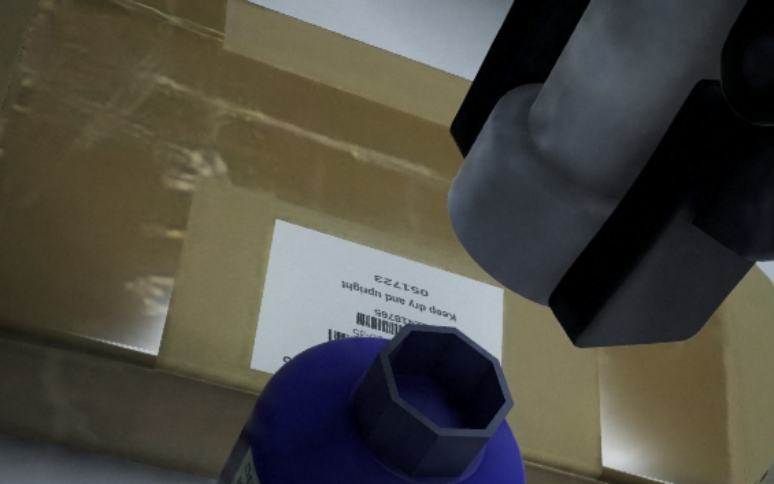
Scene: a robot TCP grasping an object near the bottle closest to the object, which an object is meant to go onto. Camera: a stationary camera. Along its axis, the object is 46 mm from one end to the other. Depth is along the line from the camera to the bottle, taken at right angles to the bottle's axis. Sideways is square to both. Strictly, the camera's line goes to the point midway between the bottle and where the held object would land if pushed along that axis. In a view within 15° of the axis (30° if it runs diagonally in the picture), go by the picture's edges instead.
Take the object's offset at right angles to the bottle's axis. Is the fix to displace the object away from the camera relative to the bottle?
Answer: Yes

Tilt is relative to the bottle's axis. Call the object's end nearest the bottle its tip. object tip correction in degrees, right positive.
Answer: -2
